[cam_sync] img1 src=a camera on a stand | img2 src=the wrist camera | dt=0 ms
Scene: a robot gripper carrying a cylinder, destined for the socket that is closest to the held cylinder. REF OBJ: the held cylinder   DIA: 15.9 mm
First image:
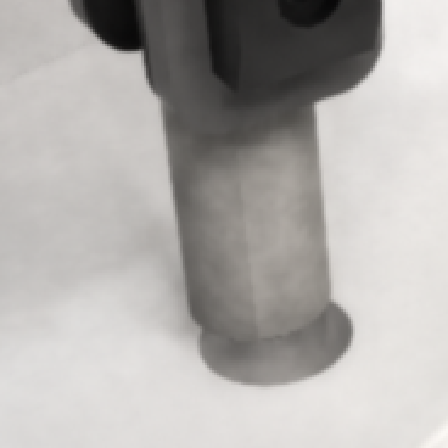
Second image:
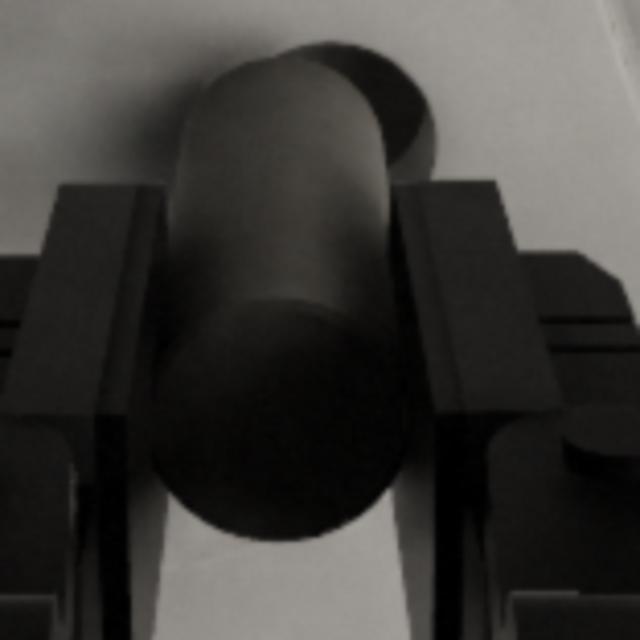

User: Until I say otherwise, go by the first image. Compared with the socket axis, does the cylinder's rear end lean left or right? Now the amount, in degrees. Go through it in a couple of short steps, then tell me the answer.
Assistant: Leading end at [260, 299]
20 mm back along its center line: [242, 143]
If it were straight, that would be at [244, 141]
The difference has a component of 1.6 px left
At about 9.48 px/mm, that's 1.6 / 9.48 = 0.2 mm
Its rear end leans asin(0.2 / 20) = 1° that way, so its leading end points right
Final answer: 1 degree left
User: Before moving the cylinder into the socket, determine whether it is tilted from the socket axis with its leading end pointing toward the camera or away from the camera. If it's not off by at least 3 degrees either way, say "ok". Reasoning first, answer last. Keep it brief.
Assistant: If it were straight, the cylinder would be seen about 55° from end-on
It's seen about 54° from end-on
Its rear end leans 55 - 54 = 1° toward the camera, so its leading end points away from the camera
Final answer: ok
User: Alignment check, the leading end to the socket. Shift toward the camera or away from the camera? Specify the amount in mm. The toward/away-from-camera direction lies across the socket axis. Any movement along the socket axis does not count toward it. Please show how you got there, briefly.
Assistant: The first image: leading end at [260, 299], socket at [275, 334]
The second image: leading end at [281, 151], socket at [329, 144]
Let g be the gap along the axis, d the offset away from the first image's camera, and s the offset to the right in the first image
s ≈ -1.3 mm
In the first image it looks 4.0 mm out along the axis: 0.81 g + 0.59 d = 4.0
In the second image it looks -3.8 mm across the axis (right is positive): -0.91 d + 0.41 s = -3.8
Solving: g = 2.3 mm, d = 3.6 mm
Final answer: 3.6 mm toward
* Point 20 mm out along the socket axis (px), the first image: [259, 176]
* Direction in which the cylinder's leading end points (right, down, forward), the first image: [0.06, 0.92, 0.39]
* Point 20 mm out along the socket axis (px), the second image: [330, 232]
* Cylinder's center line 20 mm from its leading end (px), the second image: [280, 244]
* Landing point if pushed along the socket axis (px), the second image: [282, 141]
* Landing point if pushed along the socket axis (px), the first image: [262, 316]
